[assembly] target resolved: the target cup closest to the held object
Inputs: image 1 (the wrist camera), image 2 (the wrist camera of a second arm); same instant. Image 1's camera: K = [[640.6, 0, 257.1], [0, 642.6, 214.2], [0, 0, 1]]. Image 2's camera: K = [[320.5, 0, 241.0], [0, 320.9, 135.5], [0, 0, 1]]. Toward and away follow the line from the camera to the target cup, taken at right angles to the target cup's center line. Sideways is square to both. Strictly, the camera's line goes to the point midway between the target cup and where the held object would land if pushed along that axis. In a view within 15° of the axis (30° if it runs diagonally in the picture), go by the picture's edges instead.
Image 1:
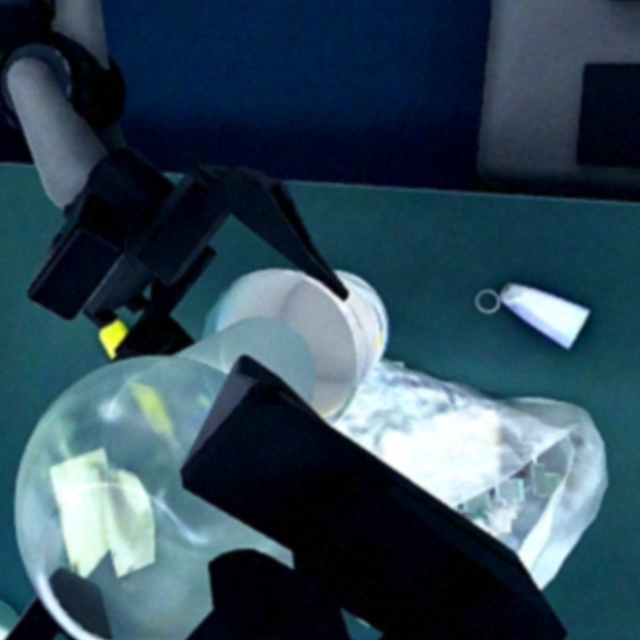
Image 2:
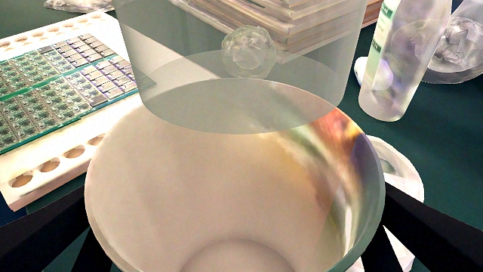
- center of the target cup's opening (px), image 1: (275, 355)
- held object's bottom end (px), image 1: (261, 370)
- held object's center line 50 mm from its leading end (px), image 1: (235, 406)
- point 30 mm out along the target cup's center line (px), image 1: (255, 365)
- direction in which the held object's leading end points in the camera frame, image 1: [0.22, -0.05, 0.97]
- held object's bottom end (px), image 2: (241, 80)
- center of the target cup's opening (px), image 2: (236, 154)
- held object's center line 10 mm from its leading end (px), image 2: (241, 42)
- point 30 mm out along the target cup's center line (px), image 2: (234, 68)
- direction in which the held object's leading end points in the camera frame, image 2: [0.01, 0.84, 0.55]
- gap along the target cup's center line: 24.6 mm
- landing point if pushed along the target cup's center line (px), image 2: (241, 147)
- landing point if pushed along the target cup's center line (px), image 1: (278, 361)
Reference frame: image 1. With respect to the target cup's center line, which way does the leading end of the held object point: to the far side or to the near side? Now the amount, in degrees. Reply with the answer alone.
far side, 4°
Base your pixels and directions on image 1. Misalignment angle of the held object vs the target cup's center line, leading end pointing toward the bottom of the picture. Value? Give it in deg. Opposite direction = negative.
-8
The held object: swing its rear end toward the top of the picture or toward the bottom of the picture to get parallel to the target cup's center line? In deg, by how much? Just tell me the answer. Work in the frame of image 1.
up, 8°
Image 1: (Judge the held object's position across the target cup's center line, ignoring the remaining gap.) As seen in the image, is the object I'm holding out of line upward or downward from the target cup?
downward
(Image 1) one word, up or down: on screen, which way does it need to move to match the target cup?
up
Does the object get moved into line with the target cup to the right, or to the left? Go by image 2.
left
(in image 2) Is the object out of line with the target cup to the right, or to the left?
right
